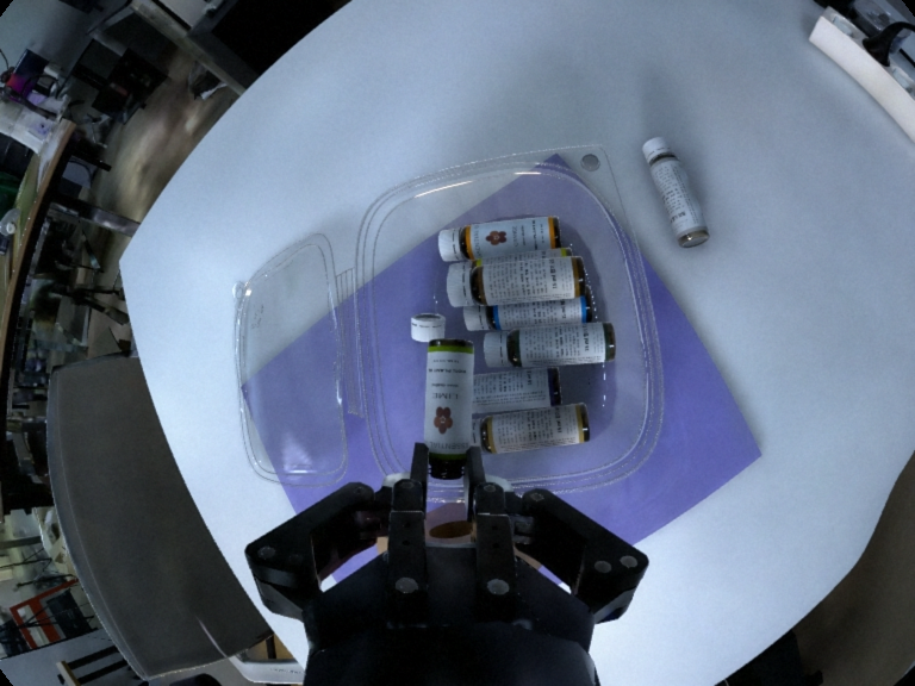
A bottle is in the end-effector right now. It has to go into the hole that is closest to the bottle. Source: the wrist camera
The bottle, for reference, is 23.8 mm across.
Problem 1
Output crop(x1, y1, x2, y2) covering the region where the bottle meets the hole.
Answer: crop(330, 330, 600, 600)
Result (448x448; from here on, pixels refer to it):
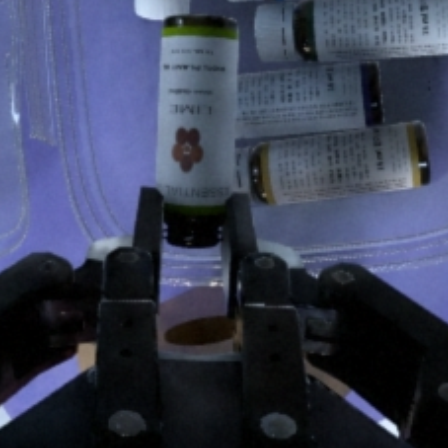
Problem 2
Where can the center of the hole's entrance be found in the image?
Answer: (206, 329)
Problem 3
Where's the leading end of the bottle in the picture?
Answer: (192, 242)
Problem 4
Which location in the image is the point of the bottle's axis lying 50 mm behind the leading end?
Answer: (198, 82)
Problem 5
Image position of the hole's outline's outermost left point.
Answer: (163, 336)
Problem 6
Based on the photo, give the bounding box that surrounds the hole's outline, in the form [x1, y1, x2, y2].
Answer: [163, 315, 250, 345]
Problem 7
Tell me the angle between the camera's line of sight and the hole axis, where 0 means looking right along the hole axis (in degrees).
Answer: 72°
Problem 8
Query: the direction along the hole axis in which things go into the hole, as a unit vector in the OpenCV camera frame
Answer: [0.16, 0.98, -0.15]
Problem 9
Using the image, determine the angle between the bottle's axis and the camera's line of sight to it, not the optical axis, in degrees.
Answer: 77°
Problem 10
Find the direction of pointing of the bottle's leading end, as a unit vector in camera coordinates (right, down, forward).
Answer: [-0.04, 0.99, -0.12]
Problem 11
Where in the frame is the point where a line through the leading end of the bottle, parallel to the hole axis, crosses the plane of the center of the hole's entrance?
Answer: (206, 326)
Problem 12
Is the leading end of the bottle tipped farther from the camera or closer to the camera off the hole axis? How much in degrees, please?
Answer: farther, 3°
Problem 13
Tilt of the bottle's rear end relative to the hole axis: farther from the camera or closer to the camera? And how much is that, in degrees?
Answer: closer, 3°
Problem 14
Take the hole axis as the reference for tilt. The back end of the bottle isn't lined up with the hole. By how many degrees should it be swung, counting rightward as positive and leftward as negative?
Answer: -11°
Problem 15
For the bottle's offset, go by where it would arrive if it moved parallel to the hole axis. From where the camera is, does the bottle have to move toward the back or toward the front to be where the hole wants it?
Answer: front
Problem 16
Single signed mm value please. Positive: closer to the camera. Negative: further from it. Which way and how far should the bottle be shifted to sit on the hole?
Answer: 4
